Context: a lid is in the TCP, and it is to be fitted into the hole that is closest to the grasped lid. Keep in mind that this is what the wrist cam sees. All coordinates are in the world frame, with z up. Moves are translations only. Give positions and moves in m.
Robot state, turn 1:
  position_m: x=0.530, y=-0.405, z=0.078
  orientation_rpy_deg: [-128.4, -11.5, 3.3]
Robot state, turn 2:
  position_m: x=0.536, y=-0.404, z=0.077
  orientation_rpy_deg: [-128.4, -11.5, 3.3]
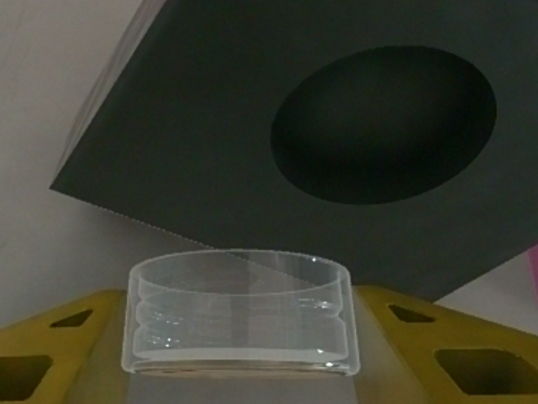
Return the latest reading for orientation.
[-128.4, -11.5, 3.3]
